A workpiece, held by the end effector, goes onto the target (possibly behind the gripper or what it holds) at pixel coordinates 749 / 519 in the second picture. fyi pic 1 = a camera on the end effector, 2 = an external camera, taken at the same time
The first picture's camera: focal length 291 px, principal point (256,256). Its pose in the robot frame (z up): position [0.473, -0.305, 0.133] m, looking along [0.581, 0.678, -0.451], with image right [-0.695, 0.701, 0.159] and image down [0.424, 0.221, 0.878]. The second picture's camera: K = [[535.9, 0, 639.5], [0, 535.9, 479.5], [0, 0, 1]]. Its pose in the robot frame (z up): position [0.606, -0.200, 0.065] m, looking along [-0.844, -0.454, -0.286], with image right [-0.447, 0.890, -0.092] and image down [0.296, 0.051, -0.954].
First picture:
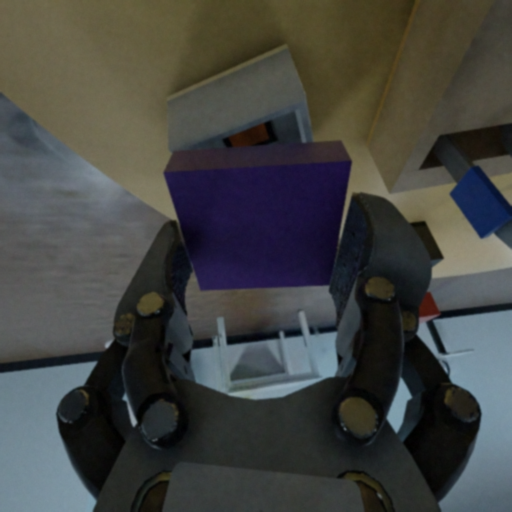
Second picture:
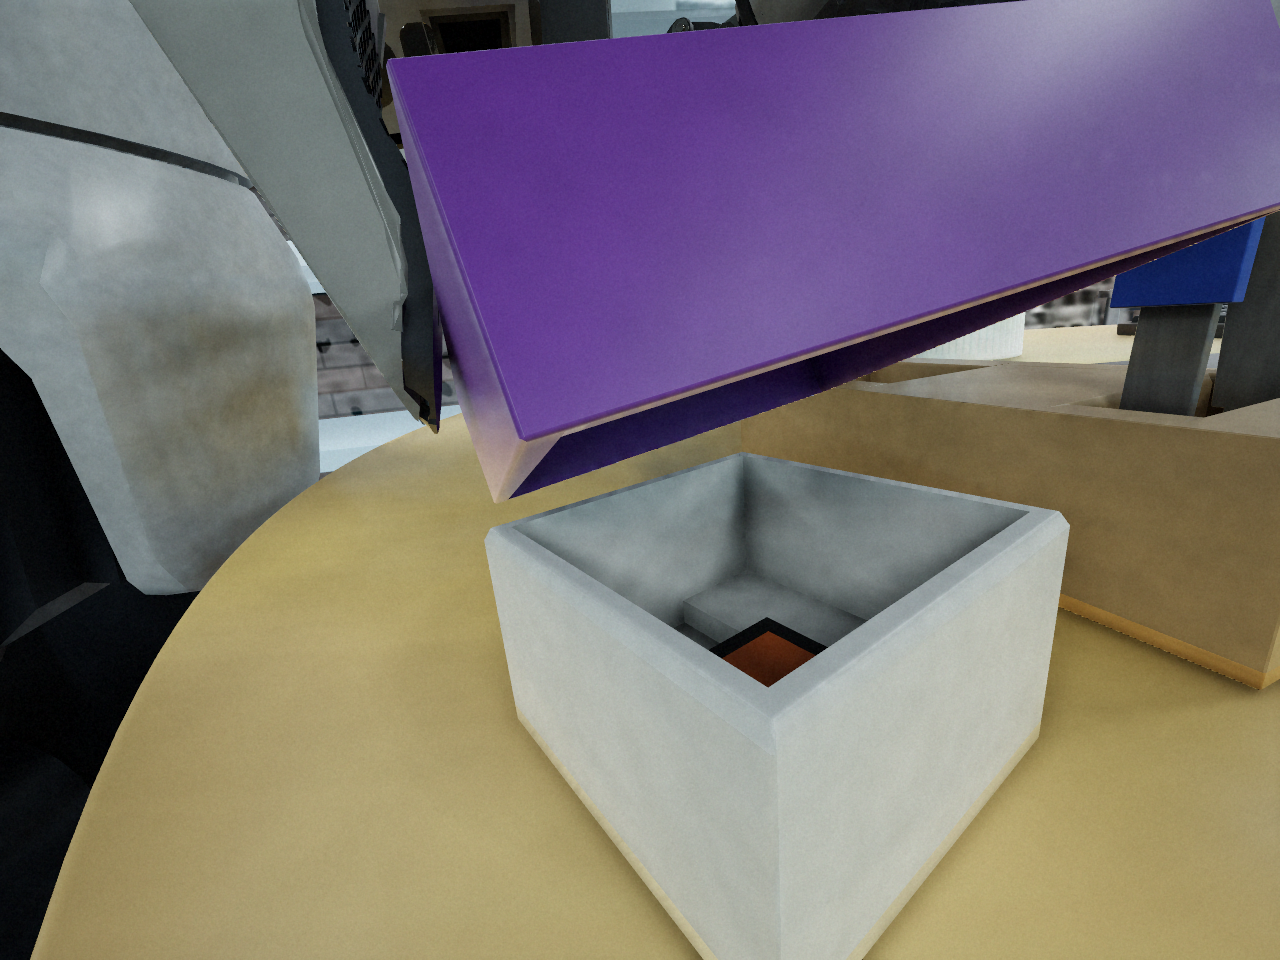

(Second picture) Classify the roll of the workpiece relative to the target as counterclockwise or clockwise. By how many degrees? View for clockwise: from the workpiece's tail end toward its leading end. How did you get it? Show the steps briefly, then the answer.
Across its leading end, its midline runs from (500,491) to (970,333)
Matched to the target, that would run from (517,480) to (913,356)
So it's rolled about 16° clockwise
=> Clockwise, 16°
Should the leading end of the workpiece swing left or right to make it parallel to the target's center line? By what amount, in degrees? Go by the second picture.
Left, 17°
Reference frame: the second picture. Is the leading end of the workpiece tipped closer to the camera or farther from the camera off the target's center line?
Closer
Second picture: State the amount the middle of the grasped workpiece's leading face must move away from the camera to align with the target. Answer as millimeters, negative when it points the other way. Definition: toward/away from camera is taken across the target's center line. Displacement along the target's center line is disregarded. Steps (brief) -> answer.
The second picture: leading end at (770,401), target at (749,519)
The first picture: leading end at (260,214), target at (256,174)
Let g be the gap along the axis, d the offset away from the second picture's camera, and s the offset to the right in the second picture
s ≈ 3.0 mm
In the second picture it looks 14.1 mm out along the axis: 0.93 g + 0.37 d - 0.01 s = 14.1
In the first picture it looks 18.2 mm out along the axis: 0.74 g - 0.53 d + 0.42 s = 18.2
Solving: g = 17.9 mm, d = -6.9 mm
=> 6.9
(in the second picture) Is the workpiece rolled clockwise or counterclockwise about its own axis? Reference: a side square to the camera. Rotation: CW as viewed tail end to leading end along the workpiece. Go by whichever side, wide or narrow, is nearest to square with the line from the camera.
Counterclockwise
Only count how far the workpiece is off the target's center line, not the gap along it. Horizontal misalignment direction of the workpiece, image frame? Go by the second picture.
right
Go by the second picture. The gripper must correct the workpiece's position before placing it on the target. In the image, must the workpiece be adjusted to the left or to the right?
To the left
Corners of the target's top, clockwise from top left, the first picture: (168,152), (306,97), (323,190), (225,222)
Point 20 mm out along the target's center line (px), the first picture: (263,207)
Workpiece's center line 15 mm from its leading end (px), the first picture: (261,235)
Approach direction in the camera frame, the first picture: [-0.16, -0.88, 0.45]
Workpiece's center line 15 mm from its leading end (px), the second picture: (728,282)
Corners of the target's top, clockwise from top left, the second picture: (482,527), (741,450), (1070,510), (773,731)
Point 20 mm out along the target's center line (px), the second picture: (744,378)
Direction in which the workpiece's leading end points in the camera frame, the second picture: [0.33, 0.94, 0.01]
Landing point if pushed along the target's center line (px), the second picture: (773,539)
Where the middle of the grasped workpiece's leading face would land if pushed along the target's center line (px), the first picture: (254,185)
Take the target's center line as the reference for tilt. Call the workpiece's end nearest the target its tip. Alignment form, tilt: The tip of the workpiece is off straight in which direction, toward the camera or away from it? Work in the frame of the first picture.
The tip is off straight by 20° away from the camera.
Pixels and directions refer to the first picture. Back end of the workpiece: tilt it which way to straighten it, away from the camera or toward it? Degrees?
Away from the camera, 20°
